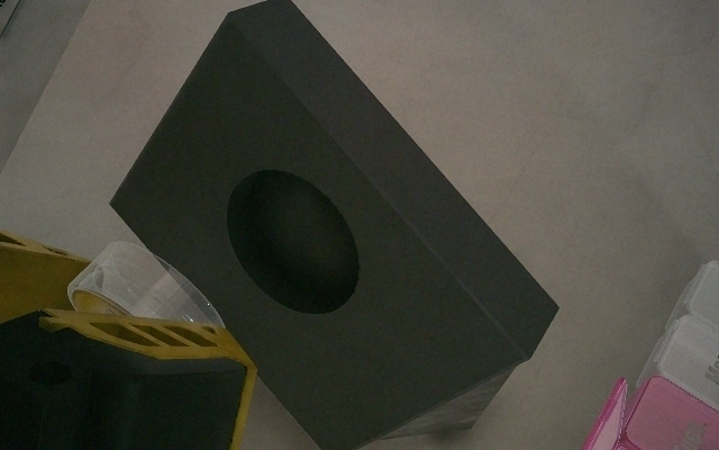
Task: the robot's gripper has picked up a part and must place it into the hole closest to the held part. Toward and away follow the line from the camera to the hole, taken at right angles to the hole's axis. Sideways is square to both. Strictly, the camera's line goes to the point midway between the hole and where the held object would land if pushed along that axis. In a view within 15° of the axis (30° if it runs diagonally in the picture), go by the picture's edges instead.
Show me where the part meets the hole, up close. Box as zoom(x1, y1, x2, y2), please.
zoom(0, 50, 390, 440)
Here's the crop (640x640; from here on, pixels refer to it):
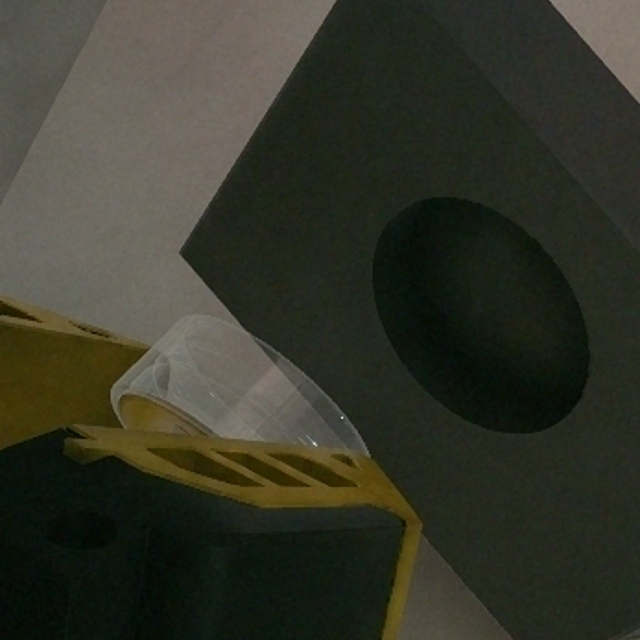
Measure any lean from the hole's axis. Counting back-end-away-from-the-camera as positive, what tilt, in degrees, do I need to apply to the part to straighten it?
-15 degrees
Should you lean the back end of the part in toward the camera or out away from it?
toward
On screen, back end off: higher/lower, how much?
Lower, 11°
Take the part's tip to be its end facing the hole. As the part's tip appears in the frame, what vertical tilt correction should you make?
Tip tilted down
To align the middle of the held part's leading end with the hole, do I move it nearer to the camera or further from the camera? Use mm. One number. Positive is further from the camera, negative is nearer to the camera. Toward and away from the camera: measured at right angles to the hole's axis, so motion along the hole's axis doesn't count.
-31.2
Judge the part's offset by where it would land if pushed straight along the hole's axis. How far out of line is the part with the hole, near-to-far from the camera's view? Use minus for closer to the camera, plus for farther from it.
+31.2 mm
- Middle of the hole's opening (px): x=475, y=320
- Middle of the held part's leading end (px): x=275, y=404
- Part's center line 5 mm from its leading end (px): x=253, y=427
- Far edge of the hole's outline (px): x=406, y=368
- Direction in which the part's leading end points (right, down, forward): [0.52, -0.67, 0.53]
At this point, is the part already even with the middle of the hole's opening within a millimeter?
No
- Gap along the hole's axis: 16.0 mm
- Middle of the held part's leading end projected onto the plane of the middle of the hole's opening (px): x=342, y=356
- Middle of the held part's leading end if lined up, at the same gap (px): x=409, y=371
